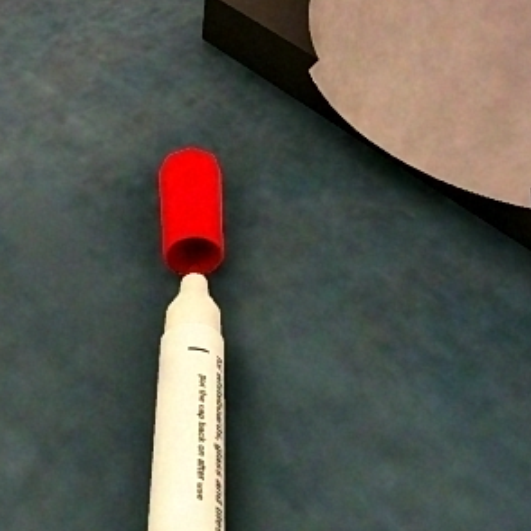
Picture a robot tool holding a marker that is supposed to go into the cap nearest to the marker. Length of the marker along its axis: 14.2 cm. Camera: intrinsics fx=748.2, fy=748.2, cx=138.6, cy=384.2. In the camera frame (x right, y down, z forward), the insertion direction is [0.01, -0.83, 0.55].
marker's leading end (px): (194, 266)
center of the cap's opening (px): (193, 256)
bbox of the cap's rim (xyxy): [167, 237, 219, 274]
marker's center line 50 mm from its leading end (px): (189, 428)
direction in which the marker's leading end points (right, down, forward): [0.07, -0.78, 0.62]
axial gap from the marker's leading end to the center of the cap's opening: 3.5 mm
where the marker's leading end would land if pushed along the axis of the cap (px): (194, 256)
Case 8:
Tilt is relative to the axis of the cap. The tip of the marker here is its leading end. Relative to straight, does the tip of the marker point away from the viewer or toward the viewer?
away
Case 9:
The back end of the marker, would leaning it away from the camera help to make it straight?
Yes
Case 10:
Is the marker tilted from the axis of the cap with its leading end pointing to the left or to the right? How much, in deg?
right, 3°
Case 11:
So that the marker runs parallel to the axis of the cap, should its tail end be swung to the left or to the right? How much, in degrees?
right, 3°
